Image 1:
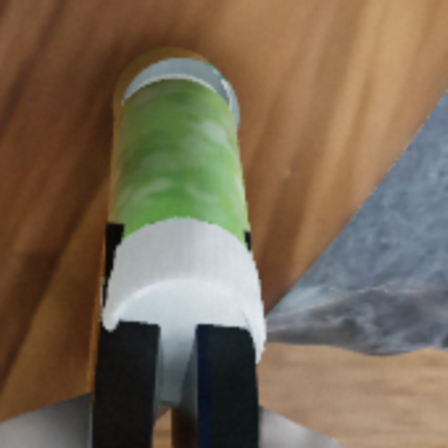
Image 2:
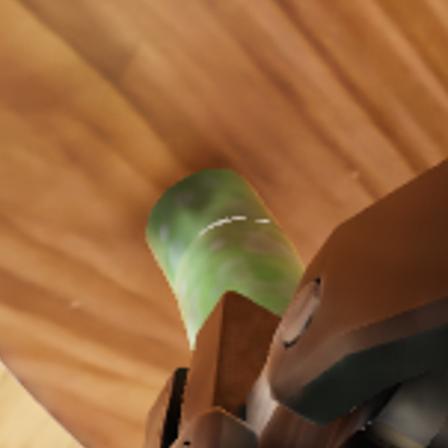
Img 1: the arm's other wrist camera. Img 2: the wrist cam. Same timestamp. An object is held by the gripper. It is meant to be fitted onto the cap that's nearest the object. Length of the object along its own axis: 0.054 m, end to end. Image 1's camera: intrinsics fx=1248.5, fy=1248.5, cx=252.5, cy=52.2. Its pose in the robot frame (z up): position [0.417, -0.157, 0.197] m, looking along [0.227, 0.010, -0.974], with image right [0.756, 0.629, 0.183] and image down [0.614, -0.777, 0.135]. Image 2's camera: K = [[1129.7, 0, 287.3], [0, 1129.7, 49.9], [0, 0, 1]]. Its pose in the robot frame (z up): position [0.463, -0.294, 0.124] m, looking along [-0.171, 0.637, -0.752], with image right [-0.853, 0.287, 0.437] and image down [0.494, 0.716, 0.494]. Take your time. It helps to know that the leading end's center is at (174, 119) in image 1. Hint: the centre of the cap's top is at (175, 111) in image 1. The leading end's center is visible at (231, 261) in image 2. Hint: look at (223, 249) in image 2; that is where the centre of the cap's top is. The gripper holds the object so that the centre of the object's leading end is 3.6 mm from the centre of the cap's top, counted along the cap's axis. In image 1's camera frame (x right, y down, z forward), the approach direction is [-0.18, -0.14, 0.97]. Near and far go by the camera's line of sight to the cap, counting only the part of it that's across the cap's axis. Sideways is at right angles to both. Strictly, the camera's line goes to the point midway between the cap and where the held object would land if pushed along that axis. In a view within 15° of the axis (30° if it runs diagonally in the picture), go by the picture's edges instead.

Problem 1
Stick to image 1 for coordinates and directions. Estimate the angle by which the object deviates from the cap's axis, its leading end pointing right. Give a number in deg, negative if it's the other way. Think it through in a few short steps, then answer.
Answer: Leading end at (174, 119)
50 mm back along its center line: (177, 323)
If it were straight, that would be at (228, 202)
The difference has a component of 48.2 px left
At about 8.75 px/mm, that's 48.2 / 8.75 = 5.5 mm
Its back end leans asin(5.5 / 50) = 6° that way, so its leading end points right
Answer: 6
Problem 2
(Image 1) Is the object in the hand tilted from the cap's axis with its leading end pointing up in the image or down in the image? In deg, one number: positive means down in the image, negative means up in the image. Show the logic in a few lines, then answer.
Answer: Leading end at (174, 119)
50 mm back along its center line: (177, 323)
If it were straight, that would be at (228, 202)
The difference has a component of 125.0 px down in the image
At about 8.53 px/mm, that's 125.0 / 8.53 = 14.7 mm
Its back end leans asin(14.7 / 50) = 17° that way, so its leading end points up in the image
Answer: -17
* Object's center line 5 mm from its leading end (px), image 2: (238, 278)
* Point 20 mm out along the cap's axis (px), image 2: (281, 342)
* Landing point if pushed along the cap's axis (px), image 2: (221, 246)
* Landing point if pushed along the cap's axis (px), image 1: (171, 114)
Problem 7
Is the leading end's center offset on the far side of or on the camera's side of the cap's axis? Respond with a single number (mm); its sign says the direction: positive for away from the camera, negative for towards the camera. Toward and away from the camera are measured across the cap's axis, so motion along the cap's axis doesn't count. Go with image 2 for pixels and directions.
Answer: -0.8
